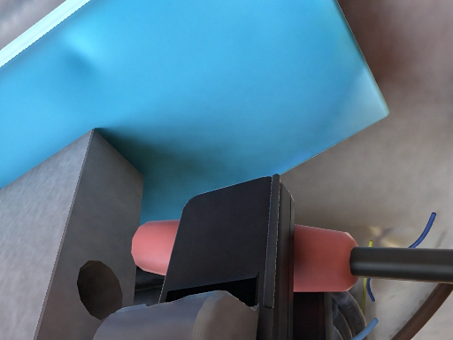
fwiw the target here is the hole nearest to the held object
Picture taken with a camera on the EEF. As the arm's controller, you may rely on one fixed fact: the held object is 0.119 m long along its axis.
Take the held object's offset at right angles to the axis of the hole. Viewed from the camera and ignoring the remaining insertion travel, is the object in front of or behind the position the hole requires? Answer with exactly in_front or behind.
behind

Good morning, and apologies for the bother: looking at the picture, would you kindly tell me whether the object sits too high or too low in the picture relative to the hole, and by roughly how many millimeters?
Too high, by 5 mm

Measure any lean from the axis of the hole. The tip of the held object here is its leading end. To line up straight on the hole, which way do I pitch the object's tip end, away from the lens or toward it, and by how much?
Toward the lens, 21.1°

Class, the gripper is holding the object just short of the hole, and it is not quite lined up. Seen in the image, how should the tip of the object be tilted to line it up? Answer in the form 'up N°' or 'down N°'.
down 21.5°

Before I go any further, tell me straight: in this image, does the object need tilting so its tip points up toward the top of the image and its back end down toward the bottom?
No

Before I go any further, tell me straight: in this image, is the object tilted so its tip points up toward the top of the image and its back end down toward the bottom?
Yes
